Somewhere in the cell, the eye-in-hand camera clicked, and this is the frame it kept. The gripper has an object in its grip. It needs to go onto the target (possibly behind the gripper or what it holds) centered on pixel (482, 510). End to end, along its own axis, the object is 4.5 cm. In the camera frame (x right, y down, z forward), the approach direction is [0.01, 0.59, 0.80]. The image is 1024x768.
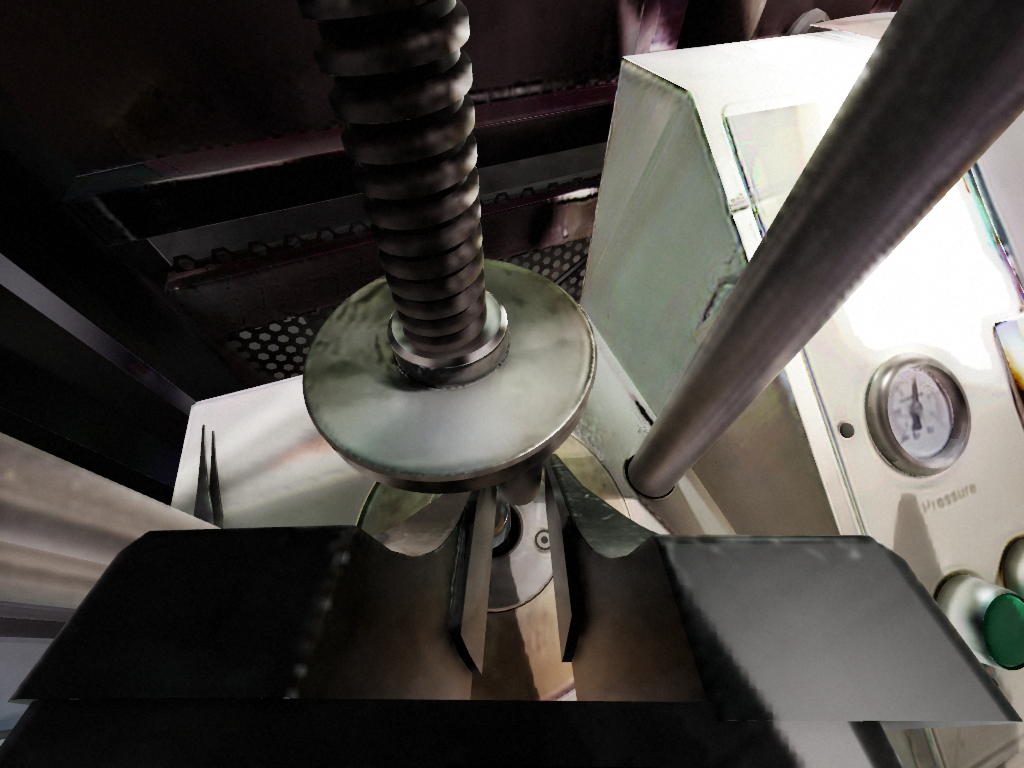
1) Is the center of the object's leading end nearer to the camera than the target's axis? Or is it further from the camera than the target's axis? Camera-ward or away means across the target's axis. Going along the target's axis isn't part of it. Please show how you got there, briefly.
Bottom at [518, 484], target at [482, 510]
Gap along the axis ≈ 11.0 mm
Pushed straight on, it lands at [518, 493]
Its miss has a component of 12.0 px further from the camera
Scale that way ≈ 2.25 px/mm
Offset = 12.0 / 2.25 = 5.3 mm
Answer: further
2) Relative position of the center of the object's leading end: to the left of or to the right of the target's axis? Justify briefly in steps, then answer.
Bottom at [518, 484], target at [482, 510]
Gap along the axis ≈ 11.0 mm
Pushed straight on, it lands at [518, 493]
Its miss has a component of 38.5 px to the right
Scale that way ≈ 2.27 px/mm
Offset = 38.5 / 2.27 = 17.0 mm
Answer: right
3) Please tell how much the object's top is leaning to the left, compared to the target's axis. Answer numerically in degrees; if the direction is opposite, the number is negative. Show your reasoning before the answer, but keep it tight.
Bottom at [518, 484]
10 mm back along its center line: [518, 477]
If it were straight, that would be at [518, 475]
The difference has a component of 0.6 px to the left
At about 2.5 px/mm, that's 0.6 / 2.5 = 0.2 mm
Its top leans asin(0.2 / 10) = 1° that way, so its bottom points to the right
Answer: 1
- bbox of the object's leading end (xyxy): [497, 463, 540, 506]
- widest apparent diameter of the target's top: 57 px
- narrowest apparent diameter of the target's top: 54 px
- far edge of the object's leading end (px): [515, 464]
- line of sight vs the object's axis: 16 deg
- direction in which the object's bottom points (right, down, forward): [0.03, 0.52, 0.85]
